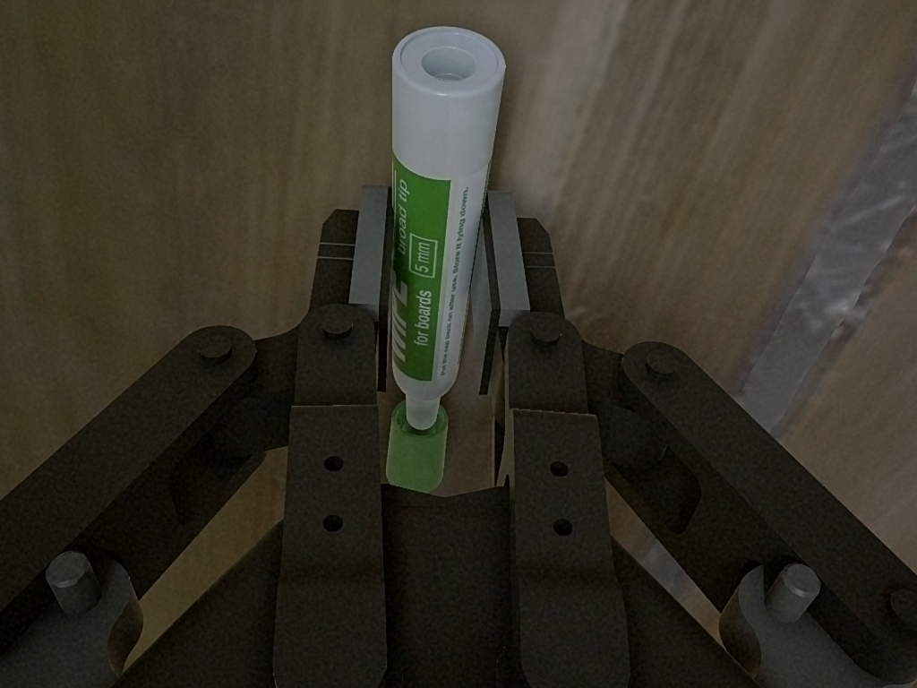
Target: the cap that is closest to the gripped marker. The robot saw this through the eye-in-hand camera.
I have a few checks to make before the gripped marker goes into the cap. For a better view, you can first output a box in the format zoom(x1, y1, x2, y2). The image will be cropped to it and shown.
zoom(320, 320, 500, 500)
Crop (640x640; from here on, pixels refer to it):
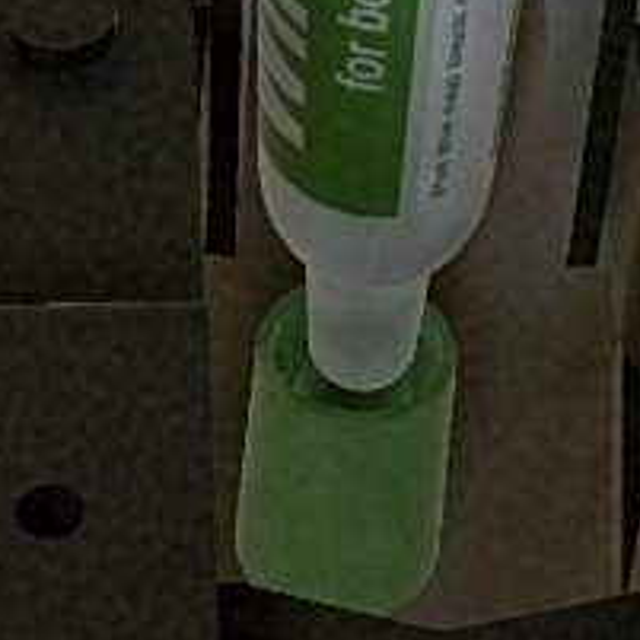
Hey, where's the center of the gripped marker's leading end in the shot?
[346, 393]
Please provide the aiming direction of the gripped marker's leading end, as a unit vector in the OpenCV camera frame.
[-0.08, 0.59, 0.80]
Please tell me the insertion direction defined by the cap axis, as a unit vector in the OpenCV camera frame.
[-0.10, 0.74, 0.67]
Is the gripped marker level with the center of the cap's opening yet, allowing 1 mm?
Yes
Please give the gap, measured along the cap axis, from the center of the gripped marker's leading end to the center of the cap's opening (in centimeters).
0.05 cm
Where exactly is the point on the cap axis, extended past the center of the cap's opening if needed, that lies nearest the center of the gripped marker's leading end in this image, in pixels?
[357, 342]
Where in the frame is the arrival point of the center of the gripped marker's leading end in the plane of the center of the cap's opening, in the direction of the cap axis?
[346, 398]
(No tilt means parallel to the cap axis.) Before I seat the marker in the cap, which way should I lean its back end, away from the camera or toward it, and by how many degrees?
Away from the camera, by 11.7 degrees.
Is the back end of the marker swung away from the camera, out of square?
No
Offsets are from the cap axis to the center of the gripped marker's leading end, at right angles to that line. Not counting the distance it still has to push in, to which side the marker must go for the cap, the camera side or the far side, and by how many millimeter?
To the far side, 5.5 mm.
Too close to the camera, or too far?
Too close.
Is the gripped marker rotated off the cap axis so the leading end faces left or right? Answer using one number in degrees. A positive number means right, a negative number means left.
0.7
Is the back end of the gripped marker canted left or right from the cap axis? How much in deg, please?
Left, 0.7°
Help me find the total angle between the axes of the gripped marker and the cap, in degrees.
11.7°
